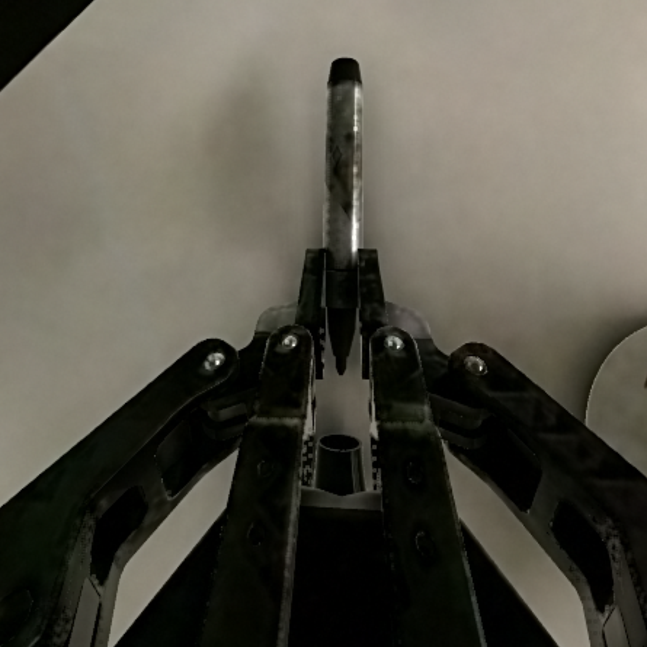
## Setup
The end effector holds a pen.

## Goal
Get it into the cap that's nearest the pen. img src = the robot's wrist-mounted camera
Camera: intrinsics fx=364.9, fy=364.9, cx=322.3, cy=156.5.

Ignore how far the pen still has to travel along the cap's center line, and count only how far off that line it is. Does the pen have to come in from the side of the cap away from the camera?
No
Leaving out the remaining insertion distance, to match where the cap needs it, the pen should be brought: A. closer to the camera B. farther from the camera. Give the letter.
B
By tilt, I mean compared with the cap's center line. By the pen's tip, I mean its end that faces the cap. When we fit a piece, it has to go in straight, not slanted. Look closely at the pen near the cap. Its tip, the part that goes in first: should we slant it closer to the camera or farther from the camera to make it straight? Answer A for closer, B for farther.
A
